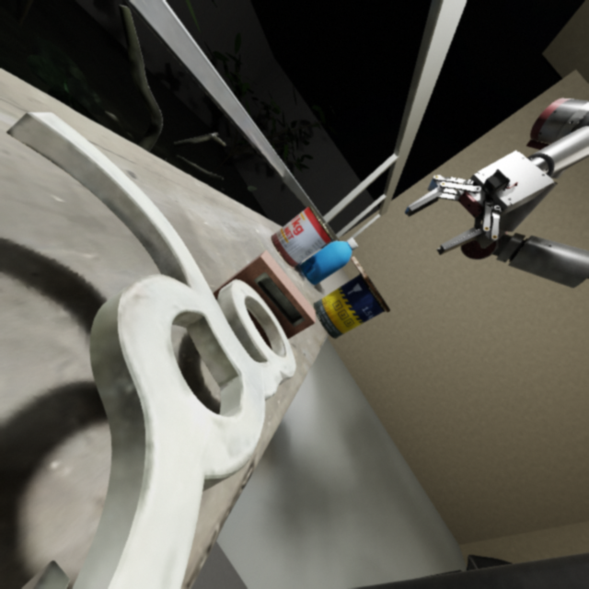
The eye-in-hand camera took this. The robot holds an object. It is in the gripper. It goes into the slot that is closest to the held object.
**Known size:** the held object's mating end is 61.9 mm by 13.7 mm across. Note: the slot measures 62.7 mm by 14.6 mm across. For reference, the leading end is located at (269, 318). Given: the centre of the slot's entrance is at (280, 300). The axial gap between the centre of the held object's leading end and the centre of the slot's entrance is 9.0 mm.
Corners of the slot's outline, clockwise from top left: (256, 282), (267, 275), (302, 317), (292, 323)
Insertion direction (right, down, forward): [0.07, -0.41, 0.91]
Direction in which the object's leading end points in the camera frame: [0.11, -0.05, 0.99]
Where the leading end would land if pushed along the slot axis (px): (270, 314)

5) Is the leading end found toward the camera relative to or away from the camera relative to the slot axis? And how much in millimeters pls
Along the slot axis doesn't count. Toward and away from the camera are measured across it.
Away, 20.6 mm

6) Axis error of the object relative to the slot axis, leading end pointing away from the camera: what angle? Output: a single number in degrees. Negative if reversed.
20

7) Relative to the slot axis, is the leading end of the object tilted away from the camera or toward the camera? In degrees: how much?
Away, 20 degrees

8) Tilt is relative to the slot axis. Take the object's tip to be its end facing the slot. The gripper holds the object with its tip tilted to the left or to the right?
The tip is tilted to the right.

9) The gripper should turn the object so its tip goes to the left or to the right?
So the tip goes to the left.

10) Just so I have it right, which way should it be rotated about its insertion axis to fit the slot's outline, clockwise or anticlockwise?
Anticlockwise

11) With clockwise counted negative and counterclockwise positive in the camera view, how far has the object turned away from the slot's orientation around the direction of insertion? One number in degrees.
-2°
